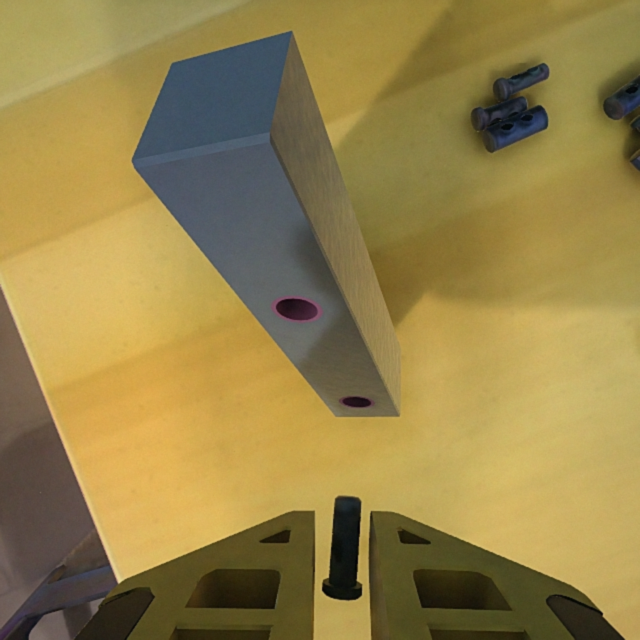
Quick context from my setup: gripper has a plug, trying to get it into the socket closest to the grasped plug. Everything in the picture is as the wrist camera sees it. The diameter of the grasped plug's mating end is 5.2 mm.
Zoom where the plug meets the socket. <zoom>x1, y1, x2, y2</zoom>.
<zoom>230, 330, 520, 620</zoom>
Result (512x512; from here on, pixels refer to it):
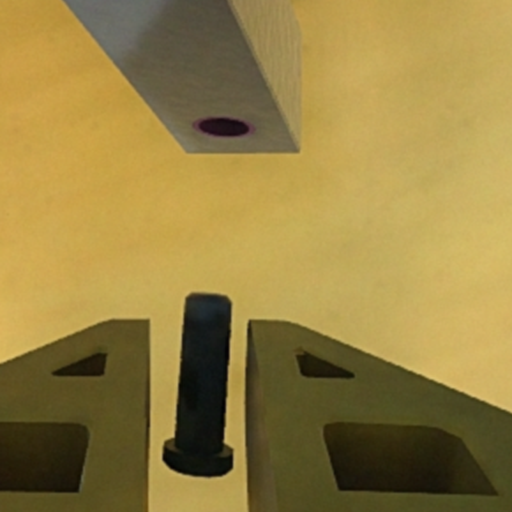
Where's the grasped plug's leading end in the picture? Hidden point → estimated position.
(209, 294)
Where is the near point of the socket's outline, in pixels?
(224, 118)
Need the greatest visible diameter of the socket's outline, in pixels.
52
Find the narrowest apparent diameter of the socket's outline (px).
18
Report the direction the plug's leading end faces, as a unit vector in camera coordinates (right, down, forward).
[0.09, -0.96, 0.26]
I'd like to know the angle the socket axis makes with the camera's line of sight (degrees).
70
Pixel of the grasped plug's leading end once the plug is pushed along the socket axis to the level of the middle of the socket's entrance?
(220, 114)
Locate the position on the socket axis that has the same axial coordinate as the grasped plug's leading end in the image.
(213, 301)
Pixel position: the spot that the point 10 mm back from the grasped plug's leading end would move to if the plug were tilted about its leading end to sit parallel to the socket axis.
(202, 397)
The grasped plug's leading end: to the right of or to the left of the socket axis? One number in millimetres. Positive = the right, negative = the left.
-0.5
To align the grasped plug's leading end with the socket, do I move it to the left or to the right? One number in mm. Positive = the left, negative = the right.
-0.5
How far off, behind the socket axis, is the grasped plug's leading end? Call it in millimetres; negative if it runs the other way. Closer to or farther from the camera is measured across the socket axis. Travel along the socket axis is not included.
-4.4
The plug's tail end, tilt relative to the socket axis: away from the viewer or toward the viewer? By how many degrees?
14 degrees away
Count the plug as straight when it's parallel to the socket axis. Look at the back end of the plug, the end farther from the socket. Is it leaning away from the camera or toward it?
Away
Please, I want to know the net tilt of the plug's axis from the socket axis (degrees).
14
